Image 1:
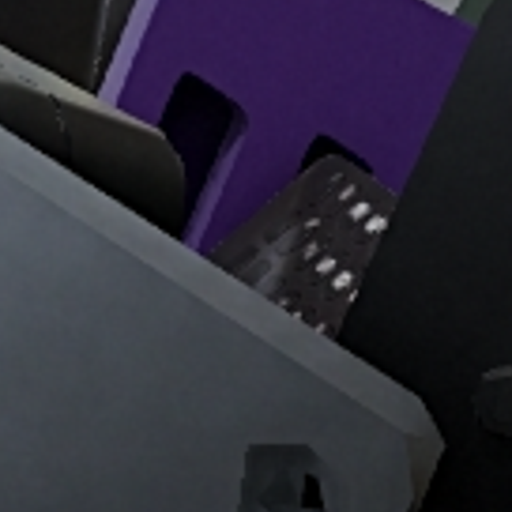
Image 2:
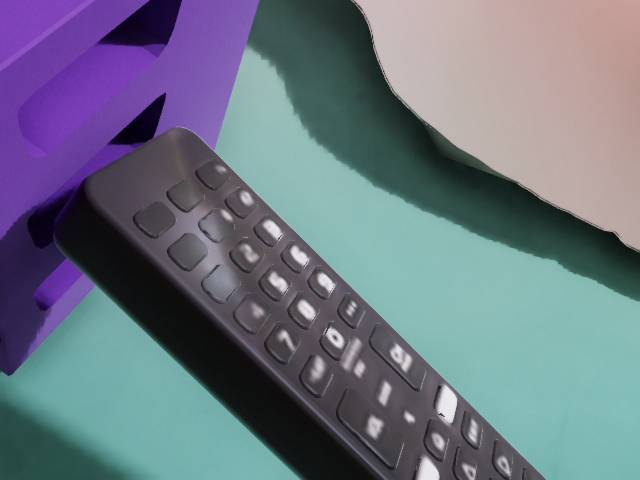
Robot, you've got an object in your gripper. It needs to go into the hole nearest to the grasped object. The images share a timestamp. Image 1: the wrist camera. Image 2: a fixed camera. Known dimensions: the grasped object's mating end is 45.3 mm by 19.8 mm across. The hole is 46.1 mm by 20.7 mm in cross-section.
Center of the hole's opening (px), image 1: (314, 229)
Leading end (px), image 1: (280, 231)
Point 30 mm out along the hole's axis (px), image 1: (347, 255)
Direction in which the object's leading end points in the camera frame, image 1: [-0.40, -0.42, 0.82]
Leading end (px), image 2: (113, 172)
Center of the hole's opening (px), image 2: (100, 173)
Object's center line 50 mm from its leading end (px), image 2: (278, 333)
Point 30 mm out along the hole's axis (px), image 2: (206, 249)
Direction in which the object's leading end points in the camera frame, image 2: [-0.71, -0.70, -0.08]
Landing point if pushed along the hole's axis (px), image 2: (92, 158)
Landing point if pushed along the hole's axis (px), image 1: (275, 226)

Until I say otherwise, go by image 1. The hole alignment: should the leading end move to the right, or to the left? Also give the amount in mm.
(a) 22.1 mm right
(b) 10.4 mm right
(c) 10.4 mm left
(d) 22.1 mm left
b

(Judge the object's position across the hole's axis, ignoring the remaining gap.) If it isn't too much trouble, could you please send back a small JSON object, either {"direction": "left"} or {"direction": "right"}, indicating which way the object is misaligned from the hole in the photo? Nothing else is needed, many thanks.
{"direction": "left"}

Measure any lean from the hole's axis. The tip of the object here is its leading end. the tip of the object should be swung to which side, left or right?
right

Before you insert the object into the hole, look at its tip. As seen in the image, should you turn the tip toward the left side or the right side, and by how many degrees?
The right side, 8 degrees

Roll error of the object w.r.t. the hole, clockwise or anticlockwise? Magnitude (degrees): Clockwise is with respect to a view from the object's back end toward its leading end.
Clockwise, 28°

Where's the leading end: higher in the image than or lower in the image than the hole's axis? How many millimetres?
Higher, 1.4 mm

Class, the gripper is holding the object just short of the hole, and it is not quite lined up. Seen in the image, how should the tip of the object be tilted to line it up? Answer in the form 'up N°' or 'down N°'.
down 8°

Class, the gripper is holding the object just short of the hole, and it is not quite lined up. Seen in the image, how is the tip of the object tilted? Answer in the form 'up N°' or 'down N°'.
up 8°

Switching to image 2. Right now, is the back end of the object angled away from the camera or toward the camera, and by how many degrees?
Away from the camera, 8 degrees

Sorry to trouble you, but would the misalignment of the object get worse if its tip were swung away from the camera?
No

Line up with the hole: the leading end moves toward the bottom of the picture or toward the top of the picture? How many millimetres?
Down, 1.8 mm

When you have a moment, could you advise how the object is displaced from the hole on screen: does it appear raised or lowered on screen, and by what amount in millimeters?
Raised, 1.8 mm
